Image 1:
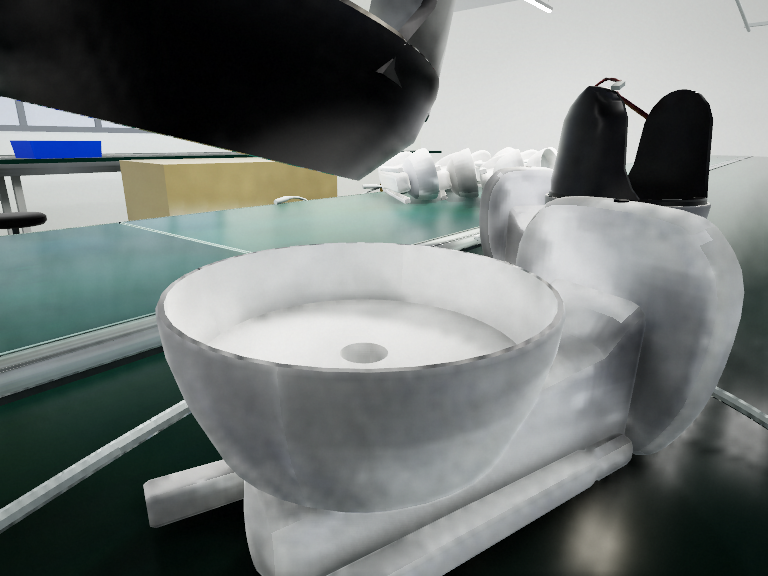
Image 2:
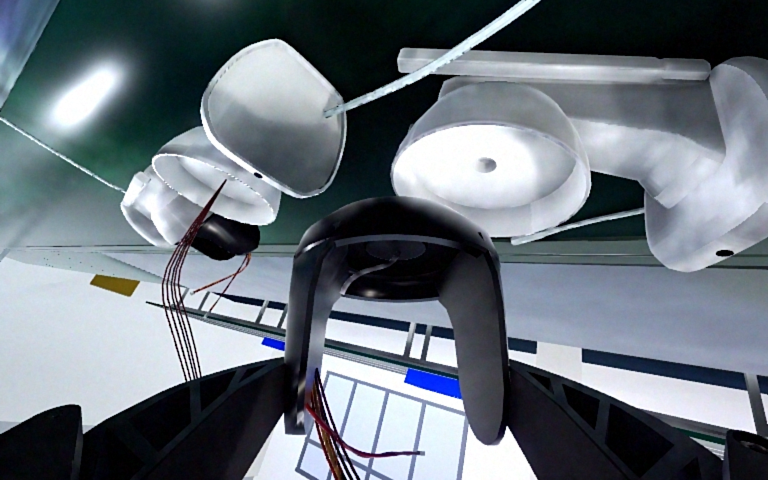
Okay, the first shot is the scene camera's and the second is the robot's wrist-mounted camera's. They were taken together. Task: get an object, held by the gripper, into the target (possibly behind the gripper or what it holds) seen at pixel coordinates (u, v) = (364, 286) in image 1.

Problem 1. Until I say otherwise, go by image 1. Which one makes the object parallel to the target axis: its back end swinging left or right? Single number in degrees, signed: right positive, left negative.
-13

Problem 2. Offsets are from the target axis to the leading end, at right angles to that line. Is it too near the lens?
Yes

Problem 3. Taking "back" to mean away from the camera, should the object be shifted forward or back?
back

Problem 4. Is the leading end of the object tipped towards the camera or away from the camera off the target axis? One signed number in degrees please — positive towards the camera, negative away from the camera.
3
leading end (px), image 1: x=195, y=142
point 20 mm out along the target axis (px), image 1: x=363, y=201
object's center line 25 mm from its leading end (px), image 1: x=215, y=2
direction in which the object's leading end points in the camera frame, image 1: [-0.22, 0.95, 0.20]
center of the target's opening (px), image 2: x=479, y=192
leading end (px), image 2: x=395, y=235
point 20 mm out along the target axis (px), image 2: x=474, y=227
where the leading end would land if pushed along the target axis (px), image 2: x=411, y=179
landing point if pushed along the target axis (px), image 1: x=212, y=303

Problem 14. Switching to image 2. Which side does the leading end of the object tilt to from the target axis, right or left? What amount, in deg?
left, 14°

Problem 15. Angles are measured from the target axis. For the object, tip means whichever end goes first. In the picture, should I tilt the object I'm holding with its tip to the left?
No
